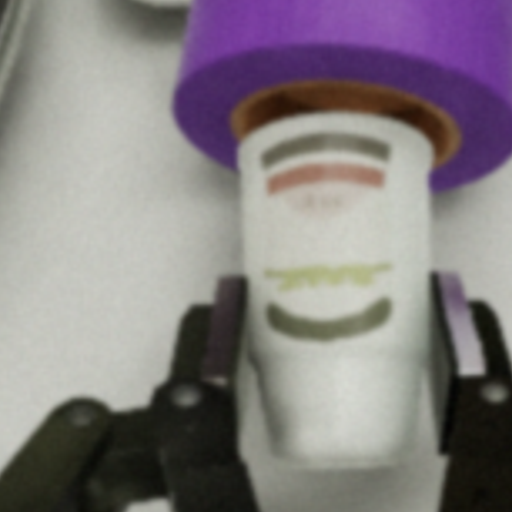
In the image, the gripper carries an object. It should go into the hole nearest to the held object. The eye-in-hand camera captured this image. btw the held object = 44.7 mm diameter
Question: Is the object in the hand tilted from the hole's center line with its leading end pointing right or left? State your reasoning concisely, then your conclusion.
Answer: Leading end at [335, 152]
50 mm back along its center line: [339, 369]
If it were straight, that would be at [315, 368]
The difference has a component of 23.9 px right
At about 4.73 px/mm, that's 23.9 / 4.73 = 5.1 mm
Its tail end leans asin(5.1 / 50) = 6° that way, so its leading end points left
Answer: left
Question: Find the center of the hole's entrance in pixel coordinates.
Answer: [345, 135]
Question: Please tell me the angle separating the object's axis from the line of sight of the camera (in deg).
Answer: 67 degrees
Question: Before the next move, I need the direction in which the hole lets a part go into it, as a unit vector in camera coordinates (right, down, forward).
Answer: [0.07, -0.91, 0.41]
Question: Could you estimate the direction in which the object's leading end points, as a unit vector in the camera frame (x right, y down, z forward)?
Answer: [-0.04, -0.92, 0.40]
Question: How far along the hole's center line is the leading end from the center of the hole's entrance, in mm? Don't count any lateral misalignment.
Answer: 4.1 mm
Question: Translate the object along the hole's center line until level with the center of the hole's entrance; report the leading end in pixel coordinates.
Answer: [336, 136]
